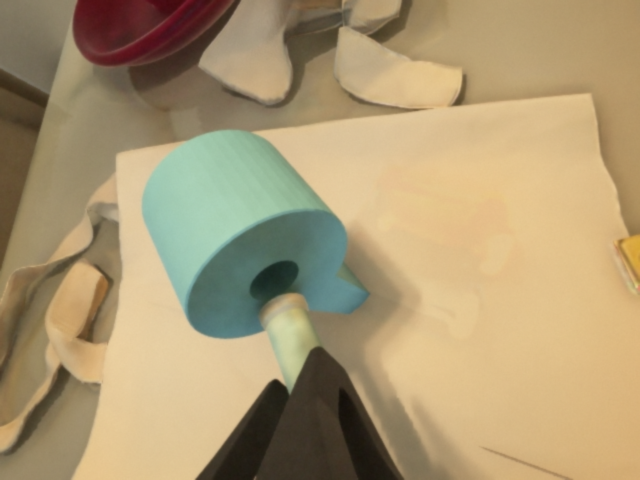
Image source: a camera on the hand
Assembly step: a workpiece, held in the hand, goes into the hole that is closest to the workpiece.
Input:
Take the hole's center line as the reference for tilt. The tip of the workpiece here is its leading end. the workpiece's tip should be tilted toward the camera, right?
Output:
no
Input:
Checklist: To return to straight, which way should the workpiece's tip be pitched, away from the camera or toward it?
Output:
The tip should be pitched 2° away from the camera.
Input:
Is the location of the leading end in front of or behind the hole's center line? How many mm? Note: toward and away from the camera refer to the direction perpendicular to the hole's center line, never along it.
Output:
Behind, 13 mm
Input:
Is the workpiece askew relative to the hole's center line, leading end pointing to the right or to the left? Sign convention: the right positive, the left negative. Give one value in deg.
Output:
9
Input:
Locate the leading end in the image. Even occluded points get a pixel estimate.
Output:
x=281, y=306
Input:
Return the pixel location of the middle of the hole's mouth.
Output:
x=274, y=280
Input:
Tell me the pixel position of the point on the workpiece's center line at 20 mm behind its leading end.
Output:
x=300, y=355
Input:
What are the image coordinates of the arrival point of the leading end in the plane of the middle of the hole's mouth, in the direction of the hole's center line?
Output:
x=277, y=300
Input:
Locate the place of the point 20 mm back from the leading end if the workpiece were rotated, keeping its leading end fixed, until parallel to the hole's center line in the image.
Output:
x=308, y=349
